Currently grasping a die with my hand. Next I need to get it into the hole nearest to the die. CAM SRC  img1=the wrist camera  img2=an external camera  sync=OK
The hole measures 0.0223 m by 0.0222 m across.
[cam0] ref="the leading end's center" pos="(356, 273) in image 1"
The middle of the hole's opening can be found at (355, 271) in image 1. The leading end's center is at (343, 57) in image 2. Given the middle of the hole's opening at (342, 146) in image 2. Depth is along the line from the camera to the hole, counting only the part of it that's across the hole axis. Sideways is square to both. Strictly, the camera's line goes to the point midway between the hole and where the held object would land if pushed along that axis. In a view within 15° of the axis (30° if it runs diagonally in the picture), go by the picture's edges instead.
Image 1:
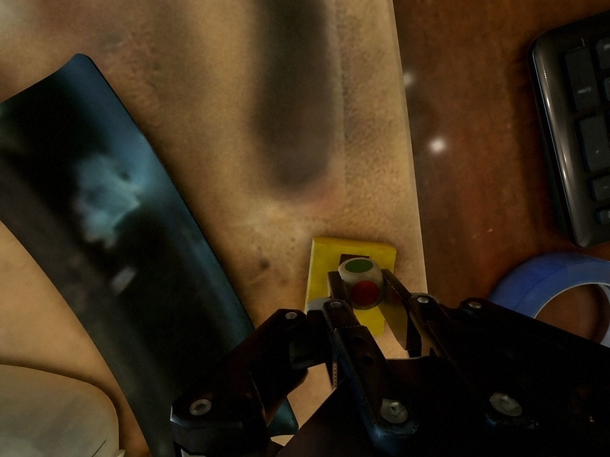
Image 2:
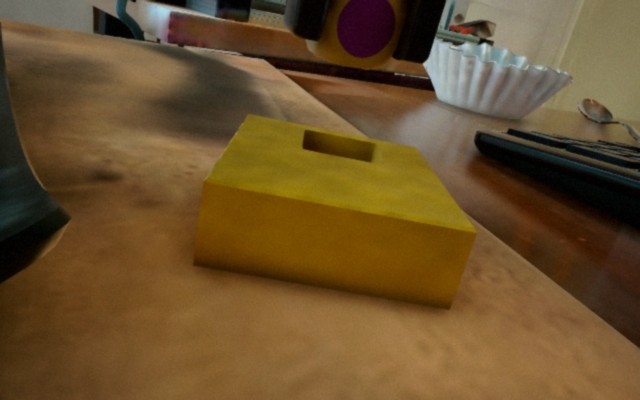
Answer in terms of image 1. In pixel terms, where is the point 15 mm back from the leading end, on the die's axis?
(362, 287)

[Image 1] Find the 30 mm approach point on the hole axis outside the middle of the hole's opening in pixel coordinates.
(365, 289)

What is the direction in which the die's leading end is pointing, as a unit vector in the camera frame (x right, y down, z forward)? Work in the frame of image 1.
[-0.03, -0.33, 0.94]

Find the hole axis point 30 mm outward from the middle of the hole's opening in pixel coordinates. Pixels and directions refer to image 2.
(367, 34)

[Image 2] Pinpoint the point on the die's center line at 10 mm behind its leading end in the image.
(353, 20)

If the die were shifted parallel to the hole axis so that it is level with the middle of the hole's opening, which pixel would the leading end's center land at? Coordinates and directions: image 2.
(326, 137)

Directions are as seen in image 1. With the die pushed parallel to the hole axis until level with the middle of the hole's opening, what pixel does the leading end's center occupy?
(350, 261)

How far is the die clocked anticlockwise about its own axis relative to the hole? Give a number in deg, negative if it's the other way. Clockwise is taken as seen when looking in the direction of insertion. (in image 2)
15

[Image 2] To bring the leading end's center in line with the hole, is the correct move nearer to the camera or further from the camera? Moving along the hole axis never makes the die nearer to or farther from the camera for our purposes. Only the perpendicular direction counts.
nearer

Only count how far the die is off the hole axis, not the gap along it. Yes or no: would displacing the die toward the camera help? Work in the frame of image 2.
Yes

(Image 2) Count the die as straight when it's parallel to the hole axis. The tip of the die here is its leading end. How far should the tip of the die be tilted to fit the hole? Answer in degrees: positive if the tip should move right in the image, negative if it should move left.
+2°

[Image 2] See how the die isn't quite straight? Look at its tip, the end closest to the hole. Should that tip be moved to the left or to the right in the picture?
Right

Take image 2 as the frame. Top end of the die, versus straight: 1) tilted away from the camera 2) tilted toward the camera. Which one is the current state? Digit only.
2

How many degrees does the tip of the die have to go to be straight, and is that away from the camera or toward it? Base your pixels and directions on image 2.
8°, toward the camera

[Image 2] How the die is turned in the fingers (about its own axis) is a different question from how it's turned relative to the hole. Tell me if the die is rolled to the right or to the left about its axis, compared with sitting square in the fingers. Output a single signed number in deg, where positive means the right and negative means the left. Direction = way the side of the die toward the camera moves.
6
